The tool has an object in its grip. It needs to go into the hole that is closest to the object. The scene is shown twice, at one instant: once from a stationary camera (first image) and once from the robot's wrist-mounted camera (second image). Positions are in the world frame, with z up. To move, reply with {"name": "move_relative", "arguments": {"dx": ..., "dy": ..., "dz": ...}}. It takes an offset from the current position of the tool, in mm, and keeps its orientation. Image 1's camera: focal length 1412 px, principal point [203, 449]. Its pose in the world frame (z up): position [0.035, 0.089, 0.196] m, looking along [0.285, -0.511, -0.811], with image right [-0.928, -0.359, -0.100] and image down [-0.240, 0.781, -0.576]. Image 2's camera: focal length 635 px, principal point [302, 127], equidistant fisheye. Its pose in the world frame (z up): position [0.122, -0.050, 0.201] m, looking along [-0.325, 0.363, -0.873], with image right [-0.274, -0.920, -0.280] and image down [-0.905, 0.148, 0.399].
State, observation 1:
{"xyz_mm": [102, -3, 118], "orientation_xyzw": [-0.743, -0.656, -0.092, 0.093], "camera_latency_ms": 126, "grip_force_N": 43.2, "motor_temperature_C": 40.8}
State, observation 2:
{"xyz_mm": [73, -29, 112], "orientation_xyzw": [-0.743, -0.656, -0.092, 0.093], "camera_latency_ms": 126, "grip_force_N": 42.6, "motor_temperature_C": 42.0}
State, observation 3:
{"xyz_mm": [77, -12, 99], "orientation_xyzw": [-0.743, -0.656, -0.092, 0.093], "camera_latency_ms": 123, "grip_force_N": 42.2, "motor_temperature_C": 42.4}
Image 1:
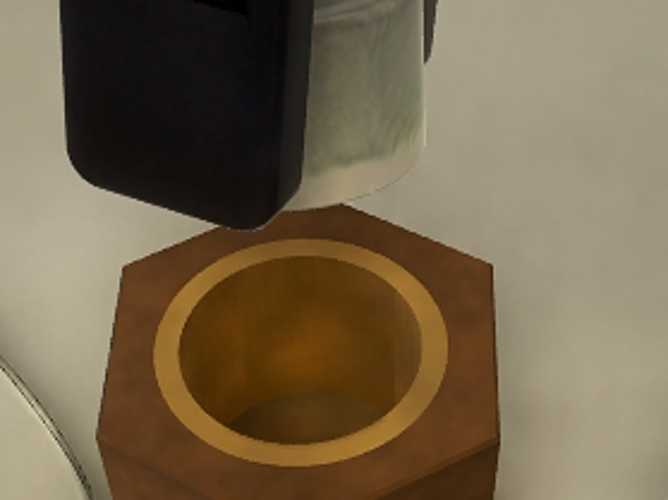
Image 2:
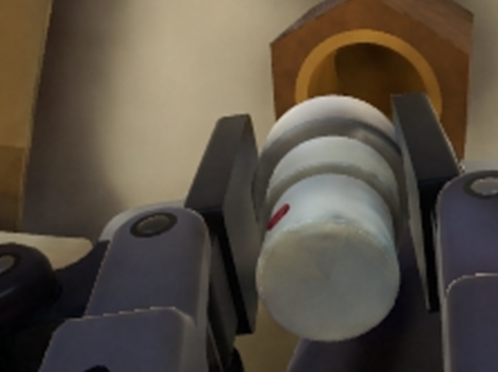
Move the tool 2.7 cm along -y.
{"name": "move_relative", "arguments": {"dx": 0, "dy": -27, "dz": 0}}
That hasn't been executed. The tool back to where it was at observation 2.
{"name": "move_relative", "arguments": {"dx": -4, "dy": -17, "dz": 13}}
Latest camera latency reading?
123 ms
